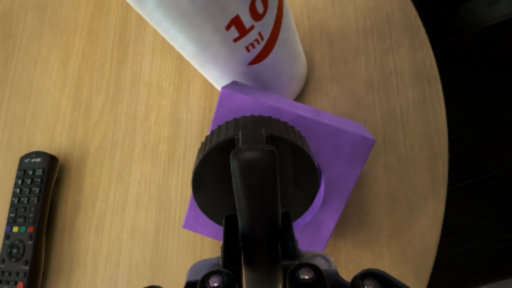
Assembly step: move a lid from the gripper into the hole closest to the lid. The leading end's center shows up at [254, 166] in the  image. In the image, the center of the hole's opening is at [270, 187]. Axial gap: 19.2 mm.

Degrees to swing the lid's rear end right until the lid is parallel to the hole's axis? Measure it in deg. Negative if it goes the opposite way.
-12

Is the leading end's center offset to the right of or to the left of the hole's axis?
left

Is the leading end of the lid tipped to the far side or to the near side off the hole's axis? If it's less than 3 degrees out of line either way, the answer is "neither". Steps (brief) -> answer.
If it were straight, the lid would be seen about 23° from end-on
It's seen about 36° from end-on
Its rear end leans 36 - 23 = 13° to the far side, so its leading end points to the near side
Answer: near side

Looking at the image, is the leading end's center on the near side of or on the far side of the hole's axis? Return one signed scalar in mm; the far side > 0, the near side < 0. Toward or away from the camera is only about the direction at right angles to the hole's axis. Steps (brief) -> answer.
Leading end at [254, 166], hole at [270, 187]
Gap along the axis ≈ 19.2 mm
Pushed straight in, it lands at [258, 155]
Its miss has a component of 27.7 px to the near side
Scale that way ≈ 1.41 px/mm
Offset = 27.7 / 1.41 = 19.6 mm
Answer: -19.6

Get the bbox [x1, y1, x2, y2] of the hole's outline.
[219, 137, 324, 233]

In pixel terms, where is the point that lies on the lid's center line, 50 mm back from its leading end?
[258, 231]

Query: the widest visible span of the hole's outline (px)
106 px

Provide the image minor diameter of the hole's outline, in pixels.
95 px

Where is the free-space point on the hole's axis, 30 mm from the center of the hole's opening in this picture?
[266, 209]

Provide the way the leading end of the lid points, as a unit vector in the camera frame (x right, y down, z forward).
[-0.04, -0.52, 0.85]

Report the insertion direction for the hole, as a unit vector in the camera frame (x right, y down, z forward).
[0.12, -0.30, 0.95]

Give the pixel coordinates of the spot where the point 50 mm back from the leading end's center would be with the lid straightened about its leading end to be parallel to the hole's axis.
[239, 208]
